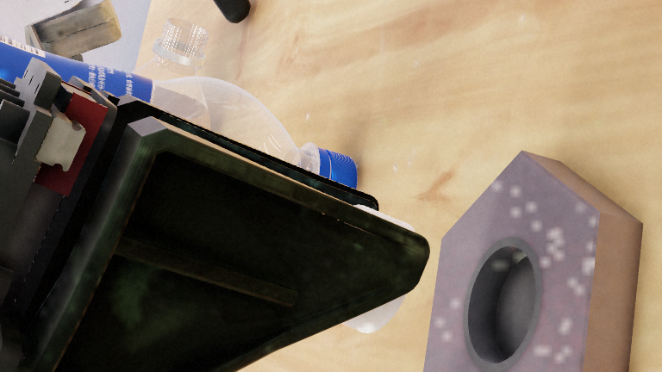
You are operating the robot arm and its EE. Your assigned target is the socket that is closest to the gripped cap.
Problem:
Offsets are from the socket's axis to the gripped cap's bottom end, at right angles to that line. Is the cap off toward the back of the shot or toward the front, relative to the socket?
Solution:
Toward the back
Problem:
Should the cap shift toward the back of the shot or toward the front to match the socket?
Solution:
Toward the front
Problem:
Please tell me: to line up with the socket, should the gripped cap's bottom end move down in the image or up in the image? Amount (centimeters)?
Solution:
down, 0.03 cm
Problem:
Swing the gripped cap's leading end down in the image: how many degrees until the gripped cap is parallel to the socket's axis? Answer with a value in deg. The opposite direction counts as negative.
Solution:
-9
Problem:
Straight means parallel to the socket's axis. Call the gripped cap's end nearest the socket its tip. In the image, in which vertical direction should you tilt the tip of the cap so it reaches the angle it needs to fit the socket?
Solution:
Up
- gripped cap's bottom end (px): [384, 277]
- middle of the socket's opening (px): [500, 304]
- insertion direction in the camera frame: [0.90, 0.23, 0.37]
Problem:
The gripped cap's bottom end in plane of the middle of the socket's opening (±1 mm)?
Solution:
no
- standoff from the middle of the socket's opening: 3.24 cm
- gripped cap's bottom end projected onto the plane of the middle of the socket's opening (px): [490, 300]
